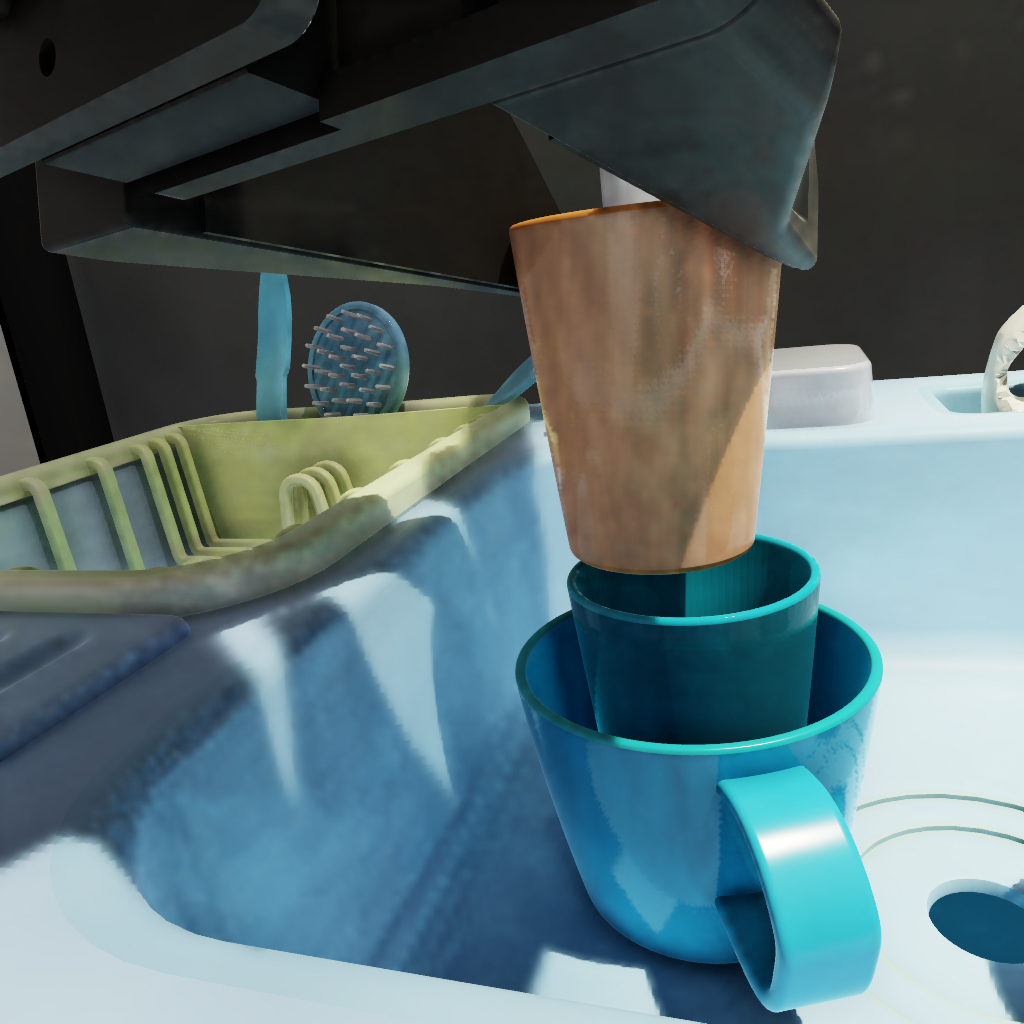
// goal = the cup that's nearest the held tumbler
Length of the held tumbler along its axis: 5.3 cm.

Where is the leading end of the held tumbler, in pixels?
(660, 545)

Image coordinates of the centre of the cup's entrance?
(689, 569)

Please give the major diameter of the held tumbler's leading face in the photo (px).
185 px

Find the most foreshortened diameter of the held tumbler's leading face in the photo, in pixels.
57 px

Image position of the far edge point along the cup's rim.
(685, 532)

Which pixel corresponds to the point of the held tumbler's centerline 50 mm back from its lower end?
(644, 232)

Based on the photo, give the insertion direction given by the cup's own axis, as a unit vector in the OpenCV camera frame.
[0.12, 0.95, 0.28]

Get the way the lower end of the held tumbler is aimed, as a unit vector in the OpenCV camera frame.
[0.10, 0.96, 0.26]

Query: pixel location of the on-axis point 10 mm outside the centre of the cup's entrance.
(685, 511)

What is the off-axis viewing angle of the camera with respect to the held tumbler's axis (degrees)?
72°

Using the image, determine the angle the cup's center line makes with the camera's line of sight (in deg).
69°

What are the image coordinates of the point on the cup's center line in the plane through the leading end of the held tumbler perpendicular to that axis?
(688, 547)

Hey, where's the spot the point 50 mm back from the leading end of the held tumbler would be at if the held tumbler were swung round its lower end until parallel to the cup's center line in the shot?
(638, 232)

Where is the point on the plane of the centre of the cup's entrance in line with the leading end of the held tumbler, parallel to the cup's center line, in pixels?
(661, 567)

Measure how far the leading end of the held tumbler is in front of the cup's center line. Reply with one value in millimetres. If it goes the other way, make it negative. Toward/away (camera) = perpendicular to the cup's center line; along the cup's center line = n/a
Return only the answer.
-1.5

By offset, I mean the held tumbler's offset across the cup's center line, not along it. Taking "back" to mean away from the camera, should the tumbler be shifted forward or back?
forward

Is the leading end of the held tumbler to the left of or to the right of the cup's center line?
left

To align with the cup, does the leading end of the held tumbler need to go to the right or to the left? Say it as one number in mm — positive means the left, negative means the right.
-4.5

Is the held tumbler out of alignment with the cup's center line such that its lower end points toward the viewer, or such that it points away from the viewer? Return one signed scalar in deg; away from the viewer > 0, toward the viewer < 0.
-1

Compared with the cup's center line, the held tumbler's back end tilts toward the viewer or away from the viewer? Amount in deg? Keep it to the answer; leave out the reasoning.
away, 1°

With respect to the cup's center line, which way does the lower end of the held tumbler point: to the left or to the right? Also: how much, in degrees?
left, 1°
